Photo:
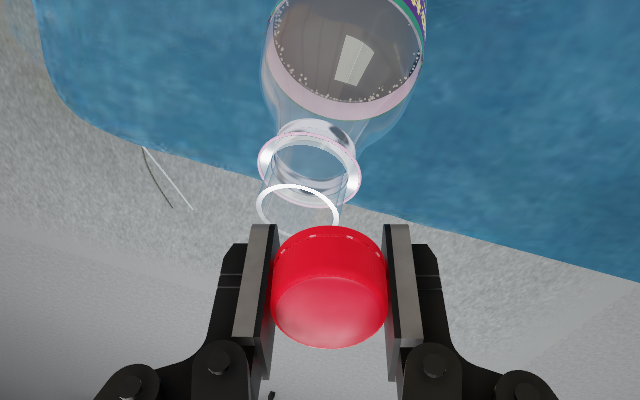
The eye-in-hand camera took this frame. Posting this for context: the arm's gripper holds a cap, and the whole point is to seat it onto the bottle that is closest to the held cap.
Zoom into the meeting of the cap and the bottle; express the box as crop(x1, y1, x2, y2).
crop(210, 100, 470, 360)
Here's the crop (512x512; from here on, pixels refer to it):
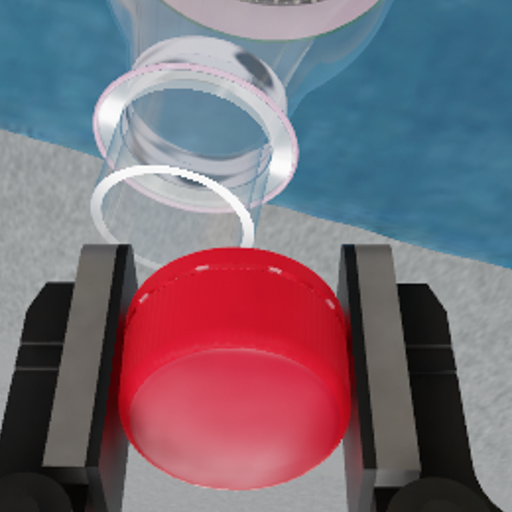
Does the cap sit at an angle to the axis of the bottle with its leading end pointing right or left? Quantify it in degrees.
left, 7 degrees
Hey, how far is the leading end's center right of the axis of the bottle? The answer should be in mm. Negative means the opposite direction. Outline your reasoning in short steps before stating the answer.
Leading end at (235, 330), bottle at (171, 223)
Gap along the axis ≈ 14.4 mm
Pushed straight on, it lands at (252, 251)
Its miss has a component of 84.9 px right
Scale that way ≈ 6.72 px/mm
Offset = 84.9 / 6.72 = 12.6 mm
Final answer: 12.6
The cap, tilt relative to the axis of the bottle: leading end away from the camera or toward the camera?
away
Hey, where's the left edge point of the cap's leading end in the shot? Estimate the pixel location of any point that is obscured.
(127, 313)
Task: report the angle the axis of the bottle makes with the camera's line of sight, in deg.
52 degrees
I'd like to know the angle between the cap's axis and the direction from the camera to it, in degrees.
44 degrees
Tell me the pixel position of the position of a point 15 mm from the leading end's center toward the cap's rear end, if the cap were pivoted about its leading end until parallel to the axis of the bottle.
(214, 424)
